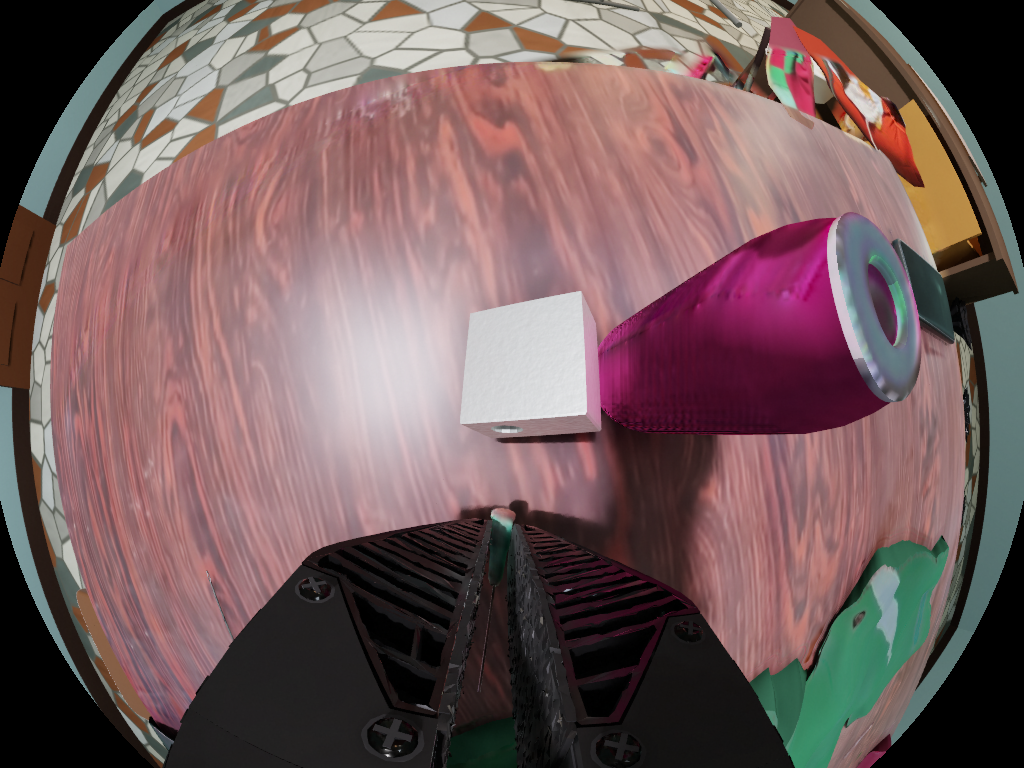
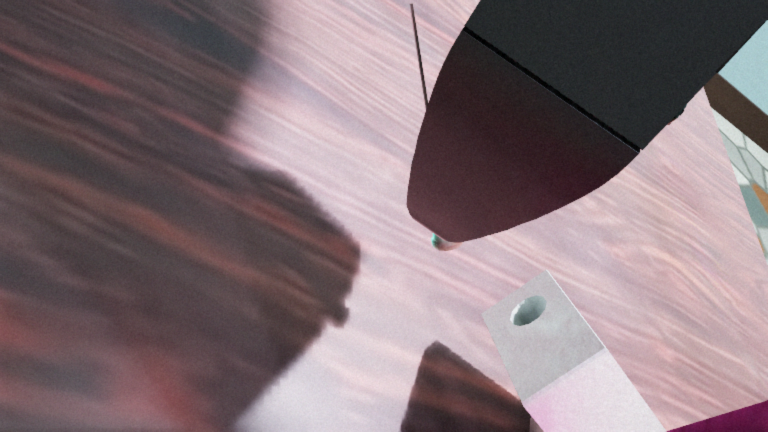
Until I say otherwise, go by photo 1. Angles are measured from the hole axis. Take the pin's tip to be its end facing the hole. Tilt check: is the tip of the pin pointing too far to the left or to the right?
right

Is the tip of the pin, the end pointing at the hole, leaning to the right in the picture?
Yes

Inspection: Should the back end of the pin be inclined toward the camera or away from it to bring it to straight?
The back end should be inclined 26° away from the camera.

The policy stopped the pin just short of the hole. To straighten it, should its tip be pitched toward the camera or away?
Its tip should be pitched toward the camera.

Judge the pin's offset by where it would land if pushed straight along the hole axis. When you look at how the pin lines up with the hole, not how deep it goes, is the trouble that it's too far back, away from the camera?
Yes

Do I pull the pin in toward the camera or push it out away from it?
Pull it in toward the camera, 5.4 mm.
